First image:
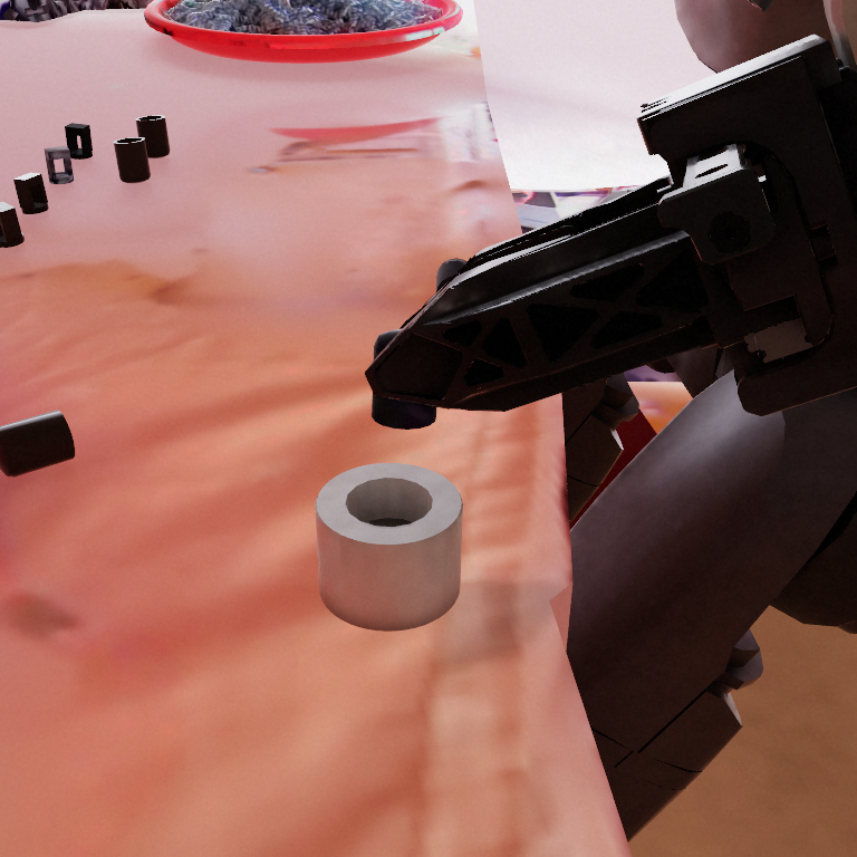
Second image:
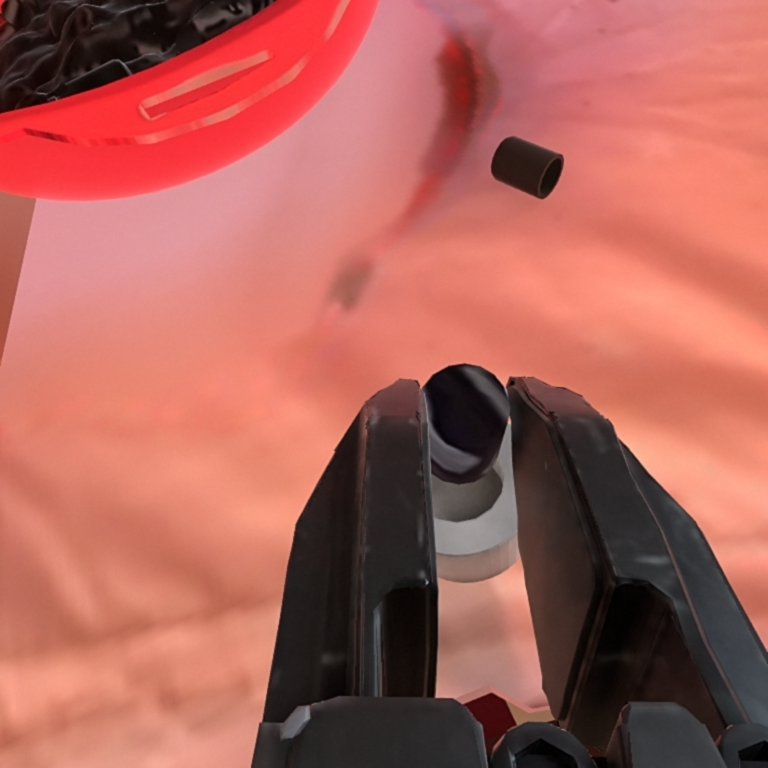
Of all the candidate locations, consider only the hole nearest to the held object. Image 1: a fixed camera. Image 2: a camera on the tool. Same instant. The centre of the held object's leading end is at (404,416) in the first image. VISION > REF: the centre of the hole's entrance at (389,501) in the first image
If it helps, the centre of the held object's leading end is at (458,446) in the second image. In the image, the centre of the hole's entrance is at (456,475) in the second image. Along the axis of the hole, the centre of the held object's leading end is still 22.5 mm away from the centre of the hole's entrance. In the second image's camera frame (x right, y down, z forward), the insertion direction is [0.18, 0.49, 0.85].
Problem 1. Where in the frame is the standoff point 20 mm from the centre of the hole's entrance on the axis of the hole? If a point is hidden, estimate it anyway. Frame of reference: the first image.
(388,428)

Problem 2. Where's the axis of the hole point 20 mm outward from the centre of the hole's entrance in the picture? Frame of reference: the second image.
(448,437)

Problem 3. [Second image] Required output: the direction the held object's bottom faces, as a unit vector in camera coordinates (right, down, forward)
[0.05, 0.49, 0.87]

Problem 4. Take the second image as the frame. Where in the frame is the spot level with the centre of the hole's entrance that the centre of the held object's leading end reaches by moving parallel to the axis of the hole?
(465,489)

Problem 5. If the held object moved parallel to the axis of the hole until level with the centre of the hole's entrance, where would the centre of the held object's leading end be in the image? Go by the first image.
(403,498)

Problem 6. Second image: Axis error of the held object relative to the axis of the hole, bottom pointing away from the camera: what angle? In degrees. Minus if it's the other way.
1

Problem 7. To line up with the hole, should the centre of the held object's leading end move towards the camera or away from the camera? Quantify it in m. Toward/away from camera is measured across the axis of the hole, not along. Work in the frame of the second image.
0.003 m away

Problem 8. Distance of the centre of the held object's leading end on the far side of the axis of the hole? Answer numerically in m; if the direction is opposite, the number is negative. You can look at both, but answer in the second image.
-0.003

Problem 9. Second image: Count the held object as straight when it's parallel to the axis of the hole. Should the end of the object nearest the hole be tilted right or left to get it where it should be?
right

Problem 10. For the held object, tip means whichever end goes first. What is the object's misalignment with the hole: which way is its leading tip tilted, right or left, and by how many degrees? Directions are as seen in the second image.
Left, 7 degrees

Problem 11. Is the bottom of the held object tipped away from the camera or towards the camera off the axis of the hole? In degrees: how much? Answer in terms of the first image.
7 degrees towards

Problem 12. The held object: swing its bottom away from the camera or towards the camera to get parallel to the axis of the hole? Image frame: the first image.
away
